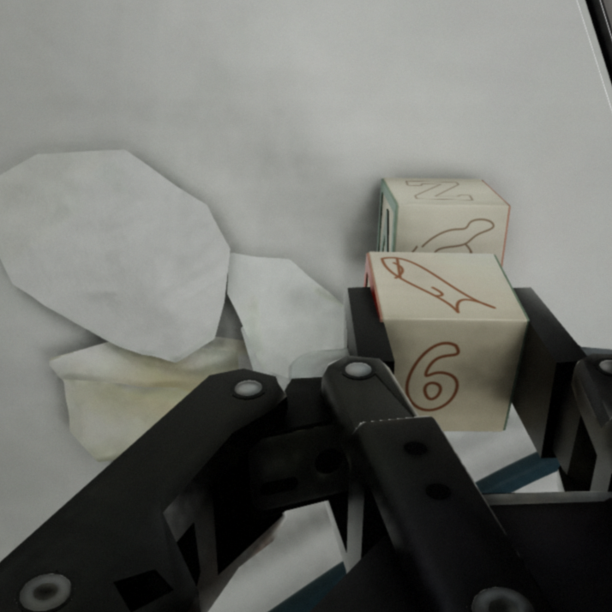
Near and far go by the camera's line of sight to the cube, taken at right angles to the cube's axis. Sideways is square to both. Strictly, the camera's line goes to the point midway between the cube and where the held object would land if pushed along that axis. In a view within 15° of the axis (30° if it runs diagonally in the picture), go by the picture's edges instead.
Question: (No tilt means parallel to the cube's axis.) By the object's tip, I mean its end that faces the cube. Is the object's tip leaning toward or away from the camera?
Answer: It's leaning toward the camera.
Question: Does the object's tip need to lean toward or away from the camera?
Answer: It needs to lean away from the camera.
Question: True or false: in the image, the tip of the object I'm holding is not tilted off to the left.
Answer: True
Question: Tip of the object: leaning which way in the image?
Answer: Right
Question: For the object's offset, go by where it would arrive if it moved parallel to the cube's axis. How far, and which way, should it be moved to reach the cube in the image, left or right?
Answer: 11.3 mm right
